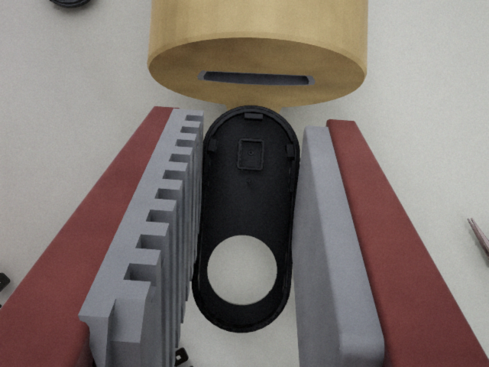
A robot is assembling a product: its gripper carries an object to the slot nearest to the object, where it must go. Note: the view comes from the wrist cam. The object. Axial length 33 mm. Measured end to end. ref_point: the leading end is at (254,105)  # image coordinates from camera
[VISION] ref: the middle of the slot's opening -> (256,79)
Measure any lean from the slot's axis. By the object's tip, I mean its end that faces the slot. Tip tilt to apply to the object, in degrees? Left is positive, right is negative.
+2°
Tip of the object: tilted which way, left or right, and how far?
2° to the right
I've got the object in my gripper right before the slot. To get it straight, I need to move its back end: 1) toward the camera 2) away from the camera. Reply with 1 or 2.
1
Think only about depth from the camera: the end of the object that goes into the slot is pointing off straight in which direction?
Toward the camera
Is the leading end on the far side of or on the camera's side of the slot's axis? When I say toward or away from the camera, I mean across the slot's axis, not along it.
camera's side
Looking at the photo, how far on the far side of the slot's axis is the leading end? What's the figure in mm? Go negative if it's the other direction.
-2
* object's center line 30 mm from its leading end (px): (238,313)
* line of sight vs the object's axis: 80°
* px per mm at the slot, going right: 6.7
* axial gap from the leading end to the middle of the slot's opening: 4 mm
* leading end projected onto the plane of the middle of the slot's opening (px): (255,75)
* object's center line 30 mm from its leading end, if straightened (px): (244,318)
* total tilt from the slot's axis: 6°
